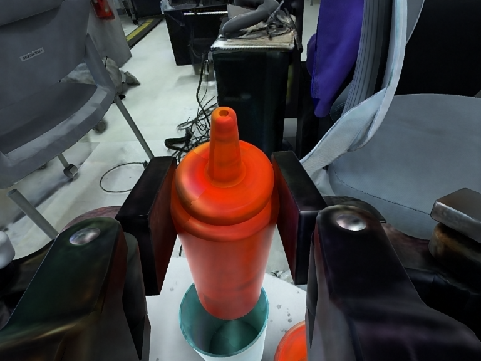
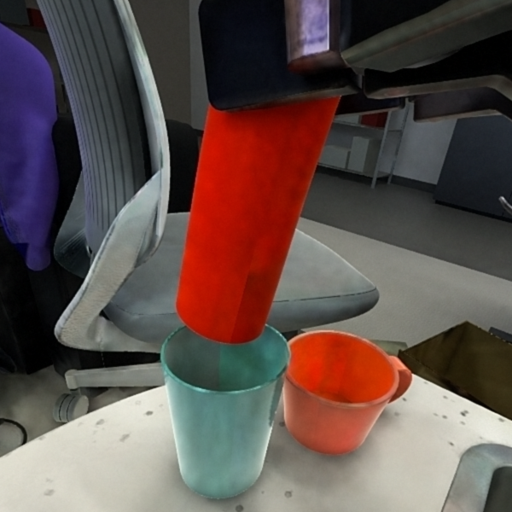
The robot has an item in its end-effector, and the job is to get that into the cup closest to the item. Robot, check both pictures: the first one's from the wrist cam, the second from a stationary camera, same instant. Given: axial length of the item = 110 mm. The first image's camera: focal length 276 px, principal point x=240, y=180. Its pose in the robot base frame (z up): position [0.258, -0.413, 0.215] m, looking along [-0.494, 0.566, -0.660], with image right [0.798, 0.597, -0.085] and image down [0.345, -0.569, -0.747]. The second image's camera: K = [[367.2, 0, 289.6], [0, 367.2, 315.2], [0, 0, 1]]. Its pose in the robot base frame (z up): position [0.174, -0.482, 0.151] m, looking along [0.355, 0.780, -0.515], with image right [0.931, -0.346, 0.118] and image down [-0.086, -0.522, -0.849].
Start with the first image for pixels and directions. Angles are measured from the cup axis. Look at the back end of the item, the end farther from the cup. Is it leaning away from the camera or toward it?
Toward it

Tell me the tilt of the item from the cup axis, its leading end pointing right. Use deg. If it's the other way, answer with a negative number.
-3

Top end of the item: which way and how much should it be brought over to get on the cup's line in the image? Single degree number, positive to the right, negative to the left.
-3°

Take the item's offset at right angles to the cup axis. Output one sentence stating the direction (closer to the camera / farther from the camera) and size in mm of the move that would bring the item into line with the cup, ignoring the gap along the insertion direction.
Move it 6 mm closer to the camera.

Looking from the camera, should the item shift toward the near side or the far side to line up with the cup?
Near side

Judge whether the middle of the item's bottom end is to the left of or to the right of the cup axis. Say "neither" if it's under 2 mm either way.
right

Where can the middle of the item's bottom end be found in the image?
x=229, y=285

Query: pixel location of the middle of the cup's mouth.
x=223, y=307

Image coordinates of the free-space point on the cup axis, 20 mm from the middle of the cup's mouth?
x=218, y=289

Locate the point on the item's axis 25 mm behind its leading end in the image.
x=229, y=270

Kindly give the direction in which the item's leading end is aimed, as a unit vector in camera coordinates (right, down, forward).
[-0.04, 0.58, 0.81]

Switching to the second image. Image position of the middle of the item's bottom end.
x=220, y=315

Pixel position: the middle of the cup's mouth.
x=228, y=349

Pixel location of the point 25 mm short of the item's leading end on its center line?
x=240, y=258

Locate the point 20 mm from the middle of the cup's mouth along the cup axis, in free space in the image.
x=229, y=303

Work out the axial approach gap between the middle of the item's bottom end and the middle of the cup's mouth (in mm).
10

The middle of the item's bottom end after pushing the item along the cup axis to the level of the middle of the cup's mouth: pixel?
x=220, y=337

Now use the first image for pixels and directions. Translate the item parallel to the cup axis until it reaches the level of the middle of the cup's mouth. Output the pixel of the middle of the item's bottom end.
x=231, y=293

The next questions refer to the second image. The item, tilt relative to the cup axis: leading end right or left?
left

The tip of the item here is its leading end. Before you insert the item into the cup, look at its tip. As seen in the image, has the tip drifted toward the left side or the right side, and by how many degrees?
The left side, 15 degrees
